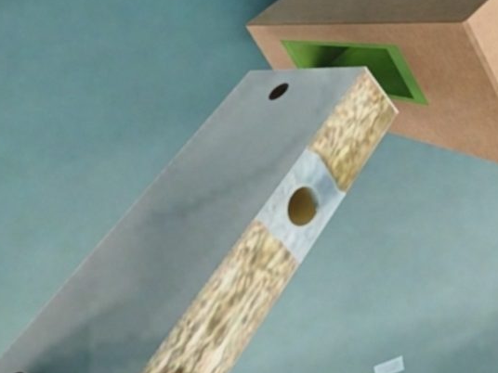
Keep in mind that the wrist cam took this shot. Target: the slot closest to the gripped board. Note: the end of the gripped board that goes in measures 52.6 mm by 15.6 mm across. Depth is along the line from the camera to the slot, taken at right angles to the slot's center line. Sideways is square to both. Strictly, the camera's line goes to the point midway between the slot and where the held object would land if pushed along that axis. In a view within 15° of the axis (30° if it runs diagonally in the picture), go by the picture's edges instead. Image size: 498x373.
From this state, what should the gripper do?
Swing the gripped board's back end 10 degrees toward the top of the picture and 5 degrees to the far side, pivoting on its leading end. Move the gripped board 1 mm toward the bottom of the picture and 9 mm to the far side. Then slide it straight in.
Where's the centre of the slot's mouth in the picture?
(341, 67)
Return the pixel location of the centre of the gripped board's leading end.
(313, 88)
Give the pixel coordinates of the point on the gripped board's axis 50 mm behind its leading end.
(199, 235)
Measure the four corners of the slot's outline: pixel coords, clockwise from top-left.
(287, 43), (386, 48), (414, 99), (310, 80)
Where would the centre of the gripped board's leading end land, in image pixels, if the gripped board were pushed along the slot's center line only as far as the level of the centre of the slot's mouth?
(350, 56)
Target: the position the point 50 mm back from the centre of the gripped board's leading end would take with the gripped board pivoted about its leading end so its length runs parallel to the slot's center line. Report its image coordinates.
(173, 209)
